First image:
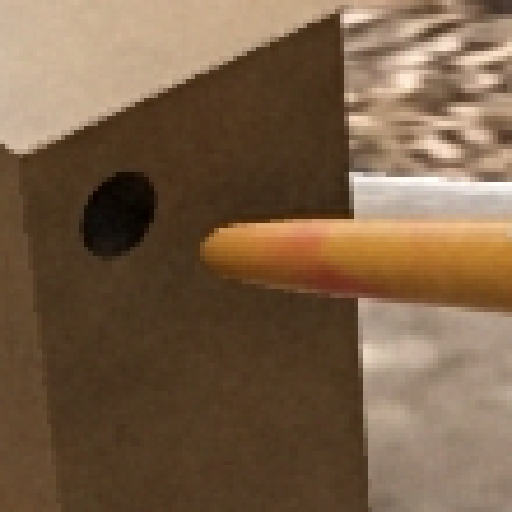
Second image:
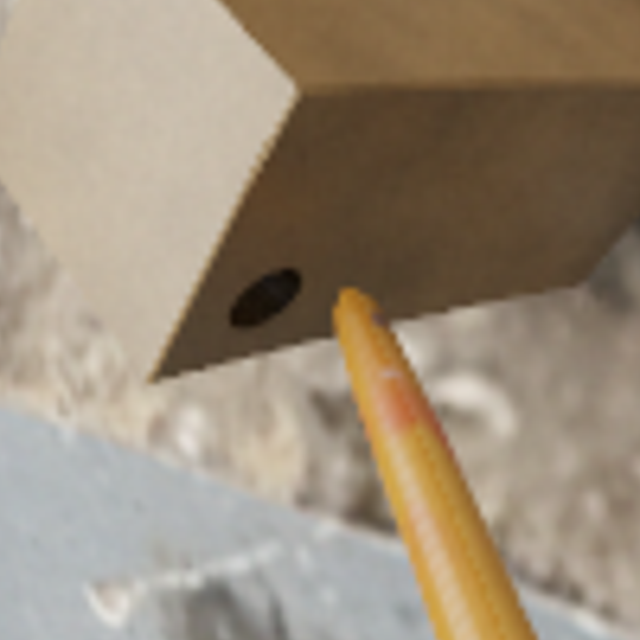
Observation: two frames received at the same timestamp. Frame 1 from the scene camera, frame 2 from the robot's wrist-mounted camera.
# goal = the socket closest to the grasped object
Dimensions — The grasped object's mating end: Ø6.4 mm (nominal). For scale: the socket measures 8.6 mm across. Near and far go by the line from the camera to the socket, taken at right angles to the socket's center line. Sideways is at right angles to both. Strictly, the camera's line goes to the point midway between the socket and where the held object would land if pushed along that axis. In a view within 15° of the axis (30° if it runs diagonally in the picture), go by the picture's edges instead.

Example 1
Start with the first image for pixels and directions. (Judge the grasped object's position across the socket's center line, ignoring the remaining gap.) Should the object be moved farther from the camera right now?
No

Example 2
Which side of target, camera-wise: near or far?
Far.

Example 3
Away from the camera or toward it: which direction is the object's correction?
Toward the camera.

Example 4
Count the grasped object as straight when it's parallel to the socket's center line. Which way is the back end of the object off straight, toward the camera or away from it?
Toward the camera, by 14°.

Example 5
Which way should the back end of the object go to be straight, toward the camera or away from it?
Away from the camera, by 14°.

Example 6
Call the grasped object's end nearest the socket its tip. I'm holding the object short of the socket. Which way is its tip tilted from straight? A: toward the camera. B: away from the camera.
B

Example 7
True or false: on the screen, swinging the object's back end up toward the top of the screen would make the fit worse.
True

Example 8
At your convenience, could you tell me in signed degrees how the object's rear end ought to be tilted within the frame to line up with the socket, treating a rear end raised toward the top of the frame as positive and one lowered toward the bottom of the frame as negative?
-16°

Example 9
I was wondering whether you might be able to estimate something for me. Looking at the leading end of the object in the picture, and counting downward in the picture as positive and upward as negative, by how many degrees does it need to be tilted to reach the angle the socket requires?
-16°
